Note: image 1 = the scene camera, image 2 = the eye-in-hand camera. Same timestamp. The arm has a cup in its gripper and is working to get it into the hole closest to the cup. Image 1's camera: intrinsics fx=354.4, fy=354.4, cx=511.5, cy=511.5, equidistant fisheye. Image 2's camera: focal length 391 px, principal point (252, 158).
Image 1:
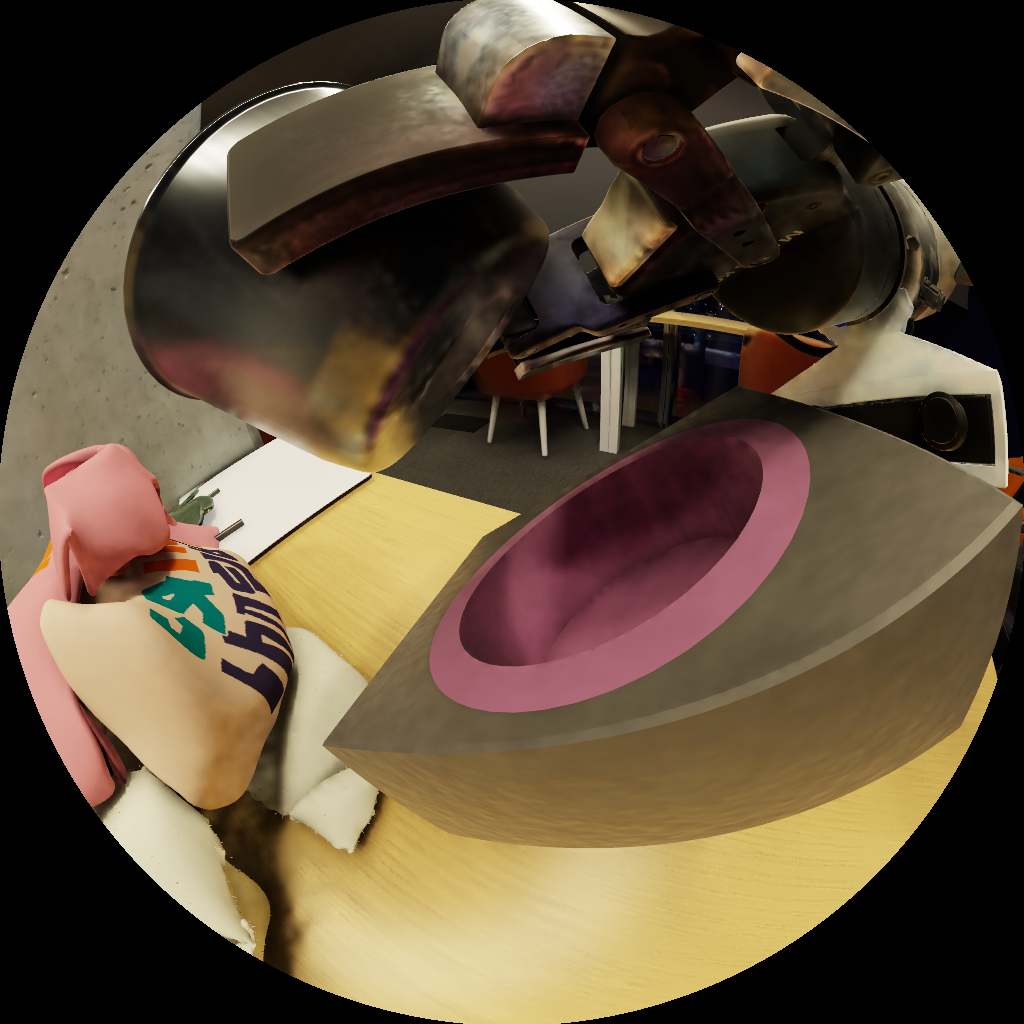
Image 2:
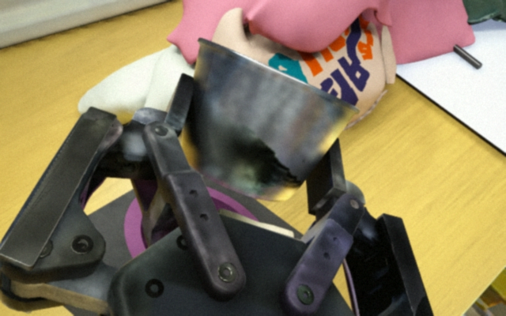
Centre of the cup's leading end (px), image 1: (464, 354)
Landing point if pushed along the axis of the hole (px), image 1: (595, 538)
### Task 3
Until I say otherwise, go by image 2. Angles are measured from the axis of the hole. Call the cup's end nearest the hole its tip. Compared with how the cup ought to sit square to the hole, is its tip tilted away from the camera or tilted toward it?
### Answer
Toward it
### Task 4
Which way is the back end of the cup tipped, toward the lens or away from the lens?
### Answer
Away from the lens
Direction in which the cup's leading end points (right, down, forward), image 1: [0.81, 0.56, 0.18]
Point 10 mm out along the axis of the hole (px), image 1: (570, 490)
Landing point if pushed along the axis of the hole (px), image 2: (200, 233)
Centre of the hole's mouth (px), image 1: (596, 529)
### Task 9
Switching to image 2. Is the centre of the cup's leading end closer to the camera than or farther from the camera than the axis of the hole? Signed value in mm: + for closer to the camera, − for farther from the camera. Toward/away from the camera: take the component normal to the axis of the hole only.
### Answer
-0.7
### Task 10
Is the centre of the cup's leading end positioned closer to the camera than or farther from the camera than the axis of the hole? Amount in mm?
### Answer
0.7 mm farther
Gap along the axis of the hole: 43.7 mm
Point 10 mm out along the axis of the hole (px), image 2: (213, 225)
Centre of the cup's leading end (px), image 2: (235, 174)
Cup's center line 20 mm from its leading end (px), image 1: (384, 303)
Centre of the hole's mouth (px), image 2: (206, 238)
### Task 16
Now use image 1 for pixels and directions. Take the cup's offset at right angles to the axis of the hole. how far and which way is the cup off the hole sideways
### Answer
1.2 mm left
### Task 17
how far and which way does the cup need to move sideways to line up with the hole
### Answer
1.2 mm right
